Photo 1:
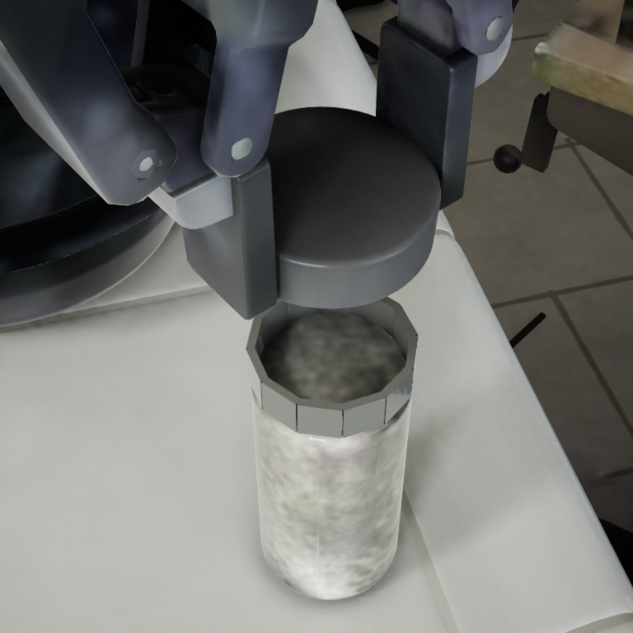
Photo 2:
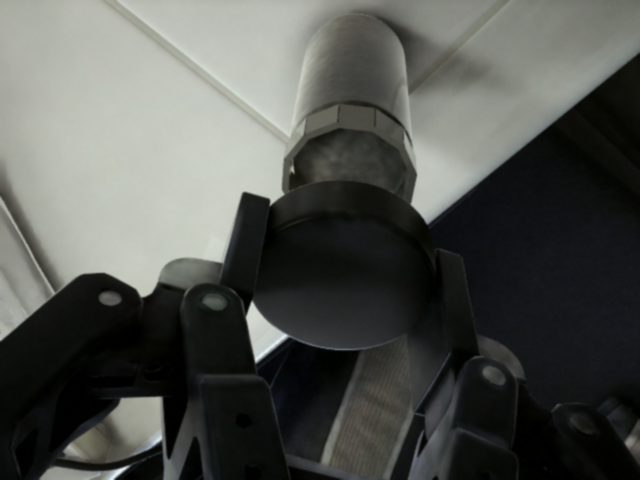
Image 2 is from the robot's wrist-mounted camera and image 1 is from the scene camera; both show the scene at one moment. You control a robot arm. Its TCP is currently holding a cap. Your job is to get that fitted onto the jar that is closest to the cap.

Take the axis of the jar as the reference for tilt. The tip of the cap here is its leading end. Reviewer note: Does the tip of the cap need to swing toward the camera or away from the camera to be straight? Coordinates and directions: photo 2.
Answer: The tip needs to swing 4.2° away from the camera.
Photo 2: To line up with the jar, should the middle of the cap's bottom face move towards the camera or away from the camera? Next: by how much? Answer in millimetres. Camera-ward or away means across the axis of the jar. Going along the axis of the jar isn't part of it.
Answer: away, 2 mm
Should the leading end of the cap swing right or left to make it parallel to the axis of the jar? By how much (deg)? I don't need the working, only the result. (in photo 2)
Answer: left, 1.4 degrees
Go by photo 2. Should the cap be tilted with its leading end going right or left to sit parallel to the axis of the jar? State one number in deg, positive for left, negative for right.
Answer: +1.4
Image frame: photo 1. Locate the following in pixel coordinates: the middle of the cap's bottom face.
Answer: (324, 224)
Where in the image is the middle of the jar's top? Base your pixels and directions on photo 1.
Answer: (332, 341)
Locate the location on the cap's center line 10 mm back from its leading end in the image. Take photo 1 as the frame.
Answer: (327, 190)
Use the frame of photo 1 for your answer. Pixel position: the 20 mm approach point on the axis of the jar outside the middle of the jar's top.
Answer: (333, 280)
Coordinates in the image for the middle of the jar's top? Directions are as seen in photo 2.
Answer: (348, 182)
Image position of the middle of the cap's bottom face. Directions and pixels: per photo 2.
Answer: (343, 252)
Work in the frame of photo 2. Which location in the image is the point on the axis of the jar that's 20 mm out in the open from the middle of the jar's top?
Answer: (346, 222)
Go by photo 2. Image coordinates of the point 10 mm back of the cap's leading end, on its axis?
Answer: (340, 280)
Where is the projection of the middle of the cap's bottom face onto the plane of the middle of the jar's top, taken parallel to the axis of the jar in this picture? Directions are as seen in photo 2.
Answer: (346, 176)
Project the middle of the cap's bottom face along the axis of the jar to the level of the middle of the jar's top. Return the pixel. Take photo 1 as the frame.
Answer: (324, 339)
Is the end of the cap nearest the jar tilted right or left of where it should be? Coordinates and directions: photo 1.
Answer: left
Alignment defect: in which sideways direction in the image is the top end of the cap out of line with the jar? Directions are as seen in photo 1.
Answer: Right
